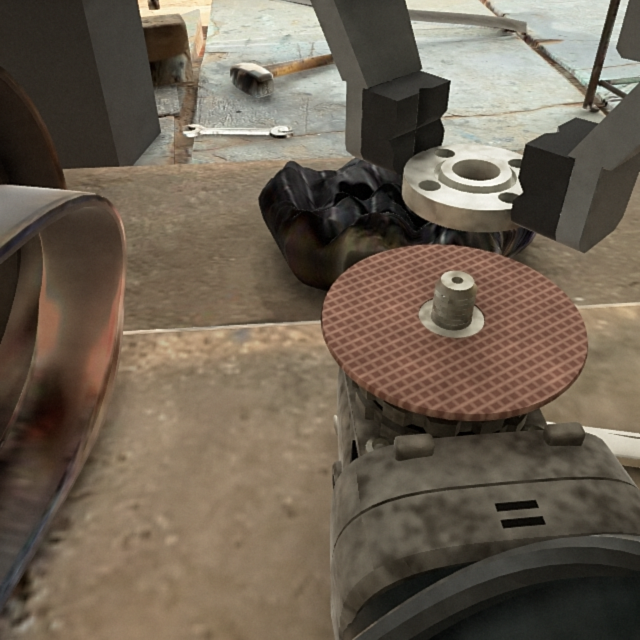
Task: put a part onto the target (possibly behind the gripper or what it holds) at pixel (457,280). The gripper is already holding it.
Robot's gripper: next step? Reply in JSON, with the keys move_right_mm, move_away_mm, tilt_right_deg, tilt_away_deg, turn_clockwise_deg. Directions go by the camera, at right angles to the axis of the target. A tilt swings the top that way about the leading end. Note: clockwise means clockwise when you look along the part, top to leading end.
{"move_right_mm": -0.1, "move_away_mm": -2.6, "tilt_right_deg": 0, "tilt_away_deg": 0, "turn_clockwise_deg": 0}

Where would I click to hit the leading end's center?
[472, 195]

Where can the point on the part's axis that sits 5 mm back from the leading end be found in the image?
[475, 174]

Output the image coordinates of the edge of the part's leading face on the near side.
[465, 231]

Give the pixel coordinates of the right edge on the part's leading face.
[544, 203]

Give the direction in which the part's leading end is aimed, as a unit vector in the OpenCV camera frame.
[0.01, 0.77, 0.64]

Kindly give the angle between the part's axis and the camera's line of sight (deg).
62 degrees

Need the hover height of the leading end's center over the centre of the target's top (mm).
20.7 mm

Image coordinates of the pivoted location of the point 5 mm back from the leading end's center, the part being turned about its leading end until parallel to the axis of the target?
[475, 174]

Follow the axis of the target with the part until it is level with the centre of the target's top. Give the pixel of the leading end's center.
[458, 274]
